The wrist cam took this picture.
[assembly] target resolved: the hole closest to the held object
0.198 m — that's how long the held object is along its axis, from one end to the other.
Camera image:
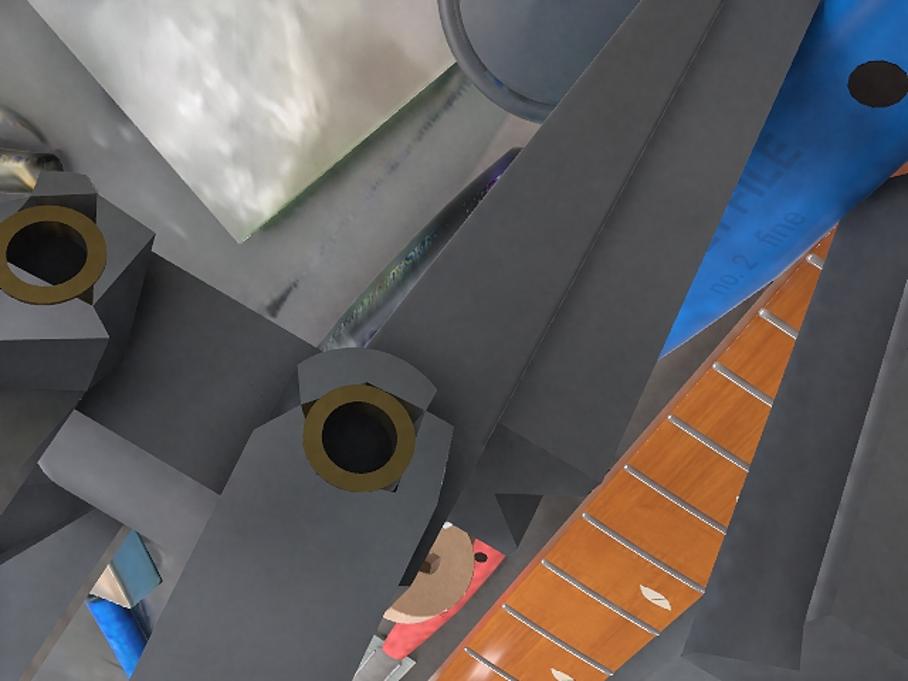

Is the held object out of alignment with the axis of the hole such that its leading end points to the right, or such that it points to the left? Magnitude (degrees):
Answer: left, 1 deg
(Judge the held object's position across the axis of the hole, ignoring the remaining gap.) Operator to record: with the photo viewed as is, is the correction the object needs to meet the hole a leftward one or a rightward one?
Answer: Rightward
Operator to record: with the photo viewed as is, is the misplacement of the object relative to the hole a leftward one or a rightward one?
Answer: Leftward
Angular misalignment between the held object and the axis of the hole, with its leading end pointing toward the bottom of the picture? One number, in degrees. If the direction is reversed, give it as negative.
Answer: 3
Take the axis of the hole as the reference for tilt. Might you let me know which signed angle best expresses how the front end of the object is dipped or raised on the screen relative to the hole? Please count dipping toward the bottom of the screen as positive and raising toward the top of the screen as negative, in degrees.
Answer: +3°
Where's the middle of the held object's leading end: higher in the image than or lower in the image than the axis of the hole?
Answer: higher
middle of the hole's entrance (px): (420, 558)
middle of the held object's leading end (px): (443, 525)
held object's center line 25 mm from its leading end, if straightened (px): (464, 506)
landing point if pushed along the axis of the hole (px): (418, 547)
